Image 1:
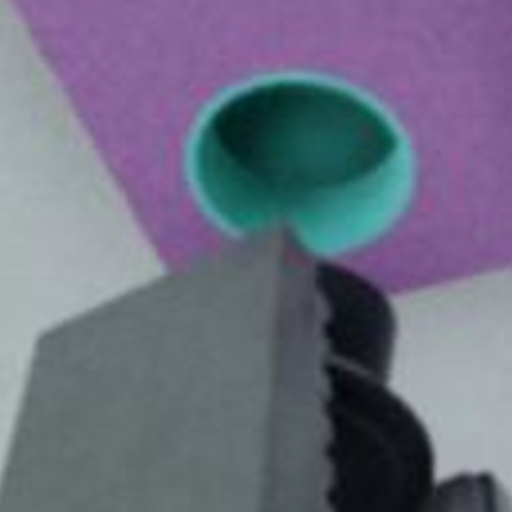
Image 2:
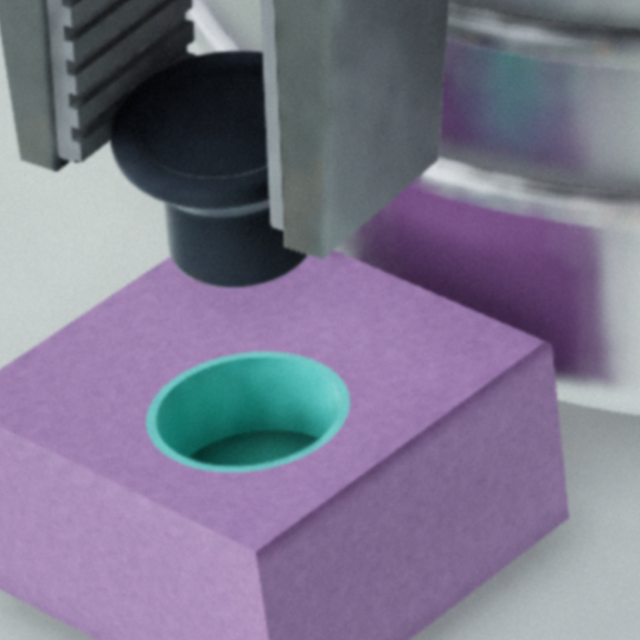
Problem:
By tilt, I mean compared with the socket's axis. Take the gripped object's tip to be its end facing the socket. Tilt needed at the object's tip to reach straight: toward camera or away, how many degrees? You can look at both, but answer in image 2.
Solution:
Toward, 7°
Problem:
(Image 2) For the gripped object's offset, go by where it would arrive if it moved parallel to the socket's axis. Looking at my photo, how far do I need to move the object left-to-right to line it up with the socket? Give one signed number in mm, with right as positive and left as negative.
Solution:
-2.1 mm
